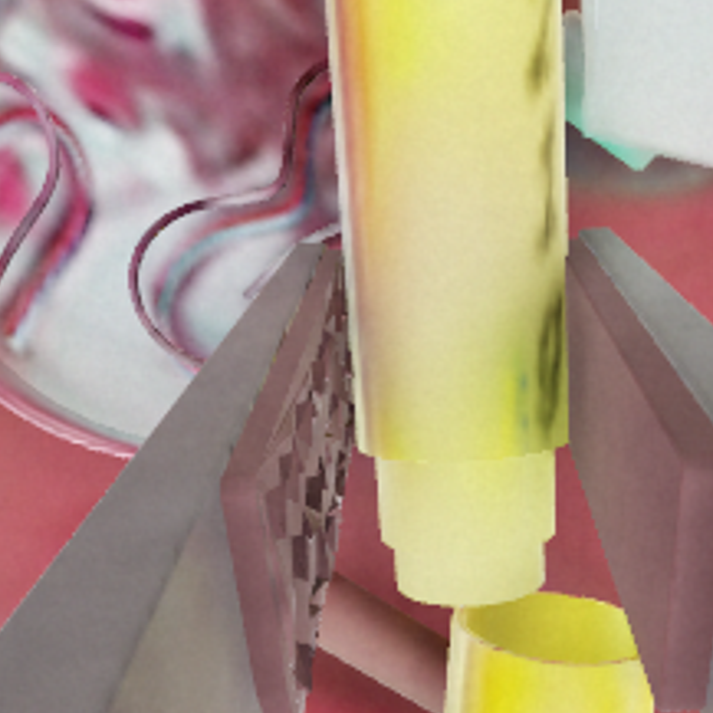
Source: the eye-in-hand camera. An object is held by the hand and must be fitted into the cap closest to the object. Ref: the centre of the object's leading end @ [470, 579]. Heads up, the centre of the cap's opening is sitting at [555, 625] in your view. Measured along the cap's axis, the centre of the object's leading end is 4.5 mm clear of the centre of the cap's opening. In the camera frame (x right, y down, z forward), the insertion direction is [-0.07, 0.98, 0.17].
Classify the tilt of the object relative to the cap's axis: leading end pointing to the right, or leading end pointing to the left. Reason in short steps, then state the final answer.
Leading end at [470, 579]
50 mm back along its center line: [449, 128]
If it were straight, that would be at [507, 130]
The difference has a component of 56.8 px to the left
At about 9.39 px/mm, that's 56.8 / 9.39 = 6.0 mm
Its rear end leans asin(6.0 / 50) = 7° that way, so its leading end points to the right
So: Right

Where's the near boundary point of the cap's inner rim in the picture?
[557, 662]

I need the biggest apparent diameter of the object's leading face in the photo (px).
147 px

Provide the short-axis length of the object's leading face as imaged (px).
49 px

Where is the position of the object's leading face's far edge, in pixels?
[475, 557]

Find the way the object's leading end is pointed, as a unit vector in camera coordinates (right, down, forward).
[0.05, 0.98, 0.19]

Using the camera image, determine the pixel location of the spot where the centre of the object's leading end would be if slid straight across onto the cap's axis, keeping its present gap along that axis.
[559, 588]

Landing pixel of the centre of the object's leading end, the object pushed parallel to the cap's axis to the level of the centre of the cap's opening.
[467, 616]
